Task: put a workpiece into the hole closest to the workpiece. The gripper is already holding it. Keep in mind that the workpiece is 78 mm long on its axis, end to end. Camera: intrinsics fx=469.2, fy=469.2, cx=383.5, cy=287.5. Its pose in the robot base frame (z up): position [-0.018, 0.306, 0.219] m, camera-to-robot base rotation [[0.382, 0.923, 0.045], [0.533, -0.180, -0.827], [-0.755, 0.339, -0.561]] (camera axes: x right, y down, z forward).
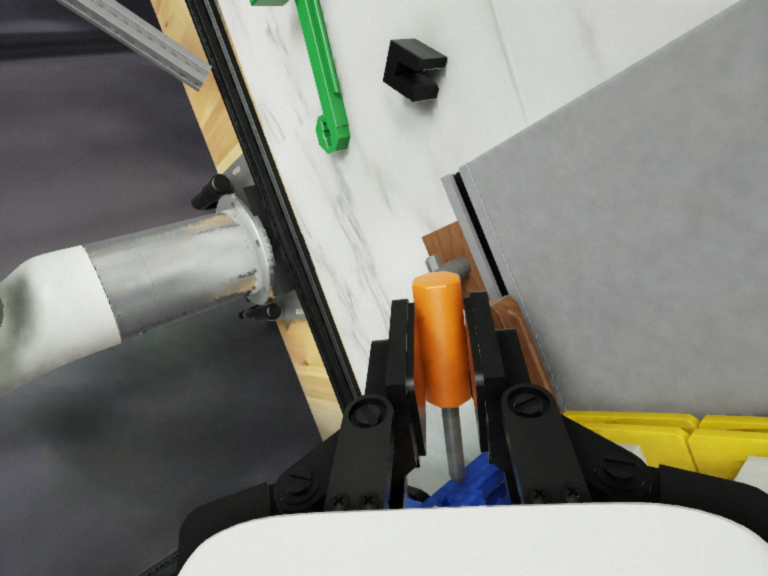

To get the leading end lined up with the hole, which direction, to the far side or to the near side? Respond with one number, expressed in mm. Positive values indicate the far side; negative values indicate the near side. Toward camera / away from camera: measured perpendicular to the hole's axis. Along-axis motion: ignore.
-3

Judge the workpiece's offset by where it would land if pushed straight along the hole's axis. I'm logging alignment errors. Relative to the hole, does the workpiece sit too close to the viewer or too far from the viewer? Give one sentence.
It sits too far from the viewer.

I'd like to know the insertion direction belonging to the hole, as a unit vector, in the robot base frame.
[1.00, 0.00, 0.00]

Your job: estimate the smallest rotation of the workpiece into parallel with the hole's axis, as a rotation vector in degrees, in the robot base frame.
[0, 3, 20]

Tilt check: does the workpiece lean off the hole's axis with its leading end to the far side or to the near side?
Far side

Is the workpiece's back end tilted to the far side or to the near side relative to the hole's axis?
Near side

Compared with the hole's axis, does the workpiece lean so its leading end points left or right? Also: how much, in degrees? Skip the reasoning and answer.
Left, 13°

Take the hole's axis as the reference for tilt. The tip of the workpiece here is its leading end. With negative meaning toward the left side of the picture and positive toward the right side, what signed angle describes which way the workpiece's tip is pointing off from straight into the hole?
-13°

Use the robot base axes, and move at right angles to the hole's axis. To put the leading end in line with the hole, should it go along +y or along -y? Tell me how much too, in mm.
-y, 1 mm
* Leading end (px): (458, 482)
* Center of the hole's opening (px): (448, 498)
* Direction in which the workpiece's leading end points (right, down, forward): [0.14, 0.94, 0.30]
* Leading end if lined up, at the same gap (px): (445, 491)
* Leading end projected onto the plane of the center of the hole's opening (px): (461, 489)
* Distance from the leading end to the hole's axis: 6 mm
